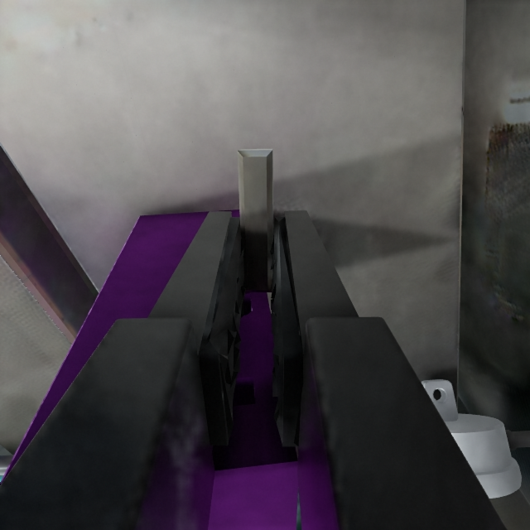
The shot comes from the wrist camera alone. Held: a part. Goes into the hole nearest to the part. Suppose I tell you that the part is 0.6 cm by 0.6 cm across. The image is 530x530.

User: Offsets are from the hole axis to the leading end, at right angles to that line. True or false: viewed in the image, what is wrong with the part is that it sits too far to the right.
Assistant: True
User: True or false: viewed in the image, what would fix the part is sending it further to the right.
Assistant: False
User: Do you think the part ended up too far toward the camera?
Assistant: Yes
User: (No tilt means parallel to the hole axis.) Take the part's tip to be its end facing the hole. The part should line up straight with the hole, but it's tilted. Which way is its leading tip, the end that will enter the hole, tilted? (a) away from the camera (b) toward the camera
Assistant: b
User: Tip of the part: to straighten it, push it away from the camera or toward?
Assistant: Away
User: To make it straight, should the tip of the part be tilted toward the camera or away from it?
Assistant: The tip should be tilted 10° away from the camera.
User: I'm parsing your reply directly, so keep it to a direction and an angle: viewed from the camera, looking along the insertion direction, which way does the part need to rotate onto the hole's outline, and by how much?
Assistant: counterclockwise 8°
